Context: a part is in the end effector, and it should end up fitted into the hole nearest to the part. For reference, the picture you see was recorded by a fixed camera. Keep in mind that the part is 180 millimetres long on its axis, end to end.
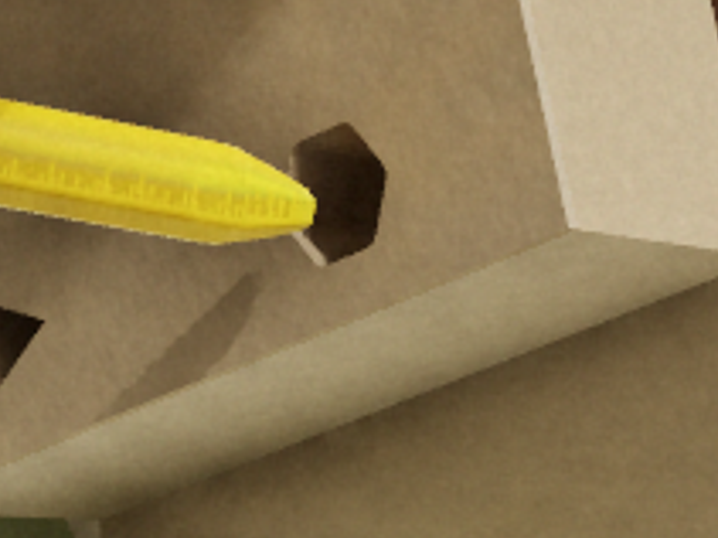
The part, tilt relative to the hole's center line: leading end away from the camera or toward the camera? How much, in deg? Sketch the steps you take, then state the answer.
If it were straight, the part would be seen about 41° from end-on
It's seen about 55° from end-on
Its tail end leans 55 - 41 = 14° away from the camera, so its leading end points toward the camera
So: 14° toward

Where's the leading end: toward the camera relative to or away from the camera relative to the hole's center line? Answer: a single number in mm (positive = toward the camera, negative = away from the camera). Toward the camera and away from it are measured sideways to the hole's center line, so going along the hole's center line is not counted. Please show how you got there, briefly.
Leading end at [306, 211], hole at [333, 194]
Gap along the axis ≈ 1.7 mm
Pushed straight in, it lands at [320, 213]
Its miss has a component of 10.4 px away from the camera
Scale that way ≈ 9.66 px/mm
Offset = 10.4 / 9.66 = 1.1 mm
So: -1.1

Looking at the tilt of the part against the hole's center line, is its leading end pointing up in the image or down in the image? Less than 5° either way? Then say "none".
none

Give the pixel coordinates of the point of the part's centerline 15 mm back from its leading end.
[148, 181]

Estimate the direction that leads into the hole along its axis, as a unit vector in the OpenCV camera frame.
[0.59, -0.02, 0.81]

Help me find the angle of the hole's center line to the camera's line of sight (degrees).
40

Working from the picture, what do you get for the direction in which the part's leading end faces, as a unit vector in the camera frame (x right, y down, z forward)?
[0.76, 0.06, 0.65]
